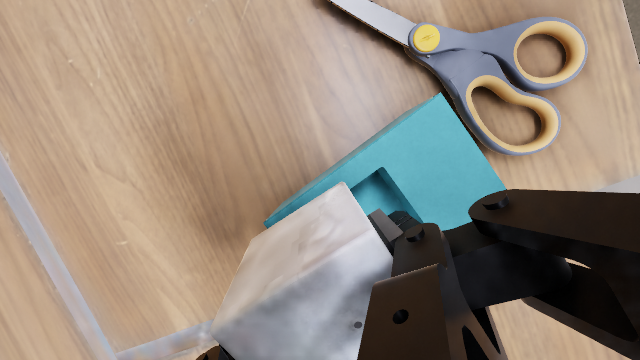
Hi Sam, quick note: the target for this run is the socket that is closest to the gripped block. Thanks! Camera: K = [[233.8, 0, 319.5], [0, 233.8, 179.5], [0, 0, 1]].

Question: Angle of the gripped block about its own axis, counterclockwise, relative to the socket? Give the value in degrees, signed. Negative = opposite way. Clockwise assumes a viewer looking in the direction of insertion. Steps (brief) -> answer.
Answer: Across its leading end, its midline runs from [282, 277] to [370, 223]
Matched to the socket, that would run from [284, 279] to [369, 220]
So it's rolled about 4° clockwise
Answer: -4
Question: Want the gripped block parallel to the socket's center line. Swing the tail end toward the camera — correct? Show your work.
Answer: If it were straight, the gripped block would be seen about 23° from end-on
It's seen about 31° from end-on
Its tail end leans 31 - 23 = 8° away from the camera, so its leading end points toward the camera
Answer: Yes
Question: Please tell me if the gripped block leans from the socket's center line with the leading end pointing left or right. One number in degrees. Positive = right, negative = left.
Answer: -4
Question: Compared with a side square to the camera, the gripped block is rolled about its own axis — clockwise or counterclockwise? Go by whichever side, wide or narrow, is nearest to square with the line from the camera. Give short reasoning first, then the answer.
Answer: Across its leading end, its midline runs from [282, 277] to [370, 223]
Square to the camera, that would run from [273, 259] to [377, 242]
So it's rolled about 25° counterclockwise
Answer: Counterclockwise
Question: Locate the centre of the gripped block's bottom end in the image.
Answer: [325, 250]
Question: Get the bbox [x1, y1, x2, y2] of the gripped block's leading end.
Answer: [250, 179, 396, 312]
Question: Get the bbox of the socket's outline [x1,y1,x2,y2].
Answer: [293, 165, 446, 311]
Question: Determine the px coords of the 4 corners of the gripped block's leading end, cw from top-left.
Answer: [250, 238], [342, 179], [396, 262], [310, 312]
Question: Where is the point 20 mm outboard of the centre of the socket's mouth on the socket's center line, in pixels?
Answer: [376, 258]
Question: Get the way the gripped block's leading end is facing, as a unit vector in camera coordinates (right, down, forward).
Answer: [-0.06, -0.24, 0.97]
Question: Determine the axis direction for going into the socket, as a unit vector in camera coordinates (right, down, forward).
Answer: [0.04, -0.11, 0.99]
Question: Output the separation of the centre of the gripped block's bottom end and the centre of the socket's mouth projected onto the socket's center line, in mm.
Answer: 6.5 mm
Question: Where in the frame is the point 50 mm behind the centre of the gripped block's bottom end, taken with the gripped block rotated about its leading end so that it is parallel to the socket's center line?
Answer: [322, 320]
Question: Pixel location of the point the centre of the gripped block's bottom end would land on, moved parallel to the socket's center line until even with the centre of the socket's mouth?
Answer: [326, 245]
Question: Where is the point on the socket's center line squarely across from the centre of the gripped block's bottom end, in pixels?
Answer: [371, 246]
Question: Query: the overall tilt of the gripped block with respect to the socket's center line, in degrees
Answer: 9°
